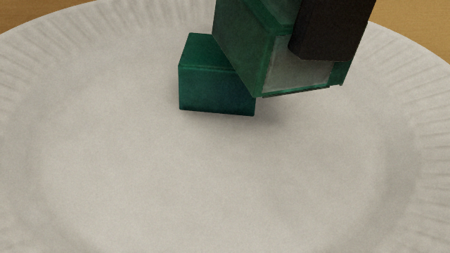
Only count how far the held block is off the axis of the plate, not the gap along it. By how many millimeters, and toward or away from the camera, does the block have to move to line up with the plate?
6 mm toward the camera.

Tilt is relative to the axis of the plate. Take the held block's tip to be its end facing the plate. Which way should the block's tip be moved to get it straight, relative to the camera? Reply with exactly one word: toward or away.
toward

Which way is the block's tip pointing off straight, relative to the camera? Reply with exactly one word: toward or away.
away

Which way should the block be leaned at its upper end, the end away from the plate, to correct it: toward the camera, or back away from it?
Back away from it

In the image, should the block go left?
Yes

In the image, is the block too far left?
No

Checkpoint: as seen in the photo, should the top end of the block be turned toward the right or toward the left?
left
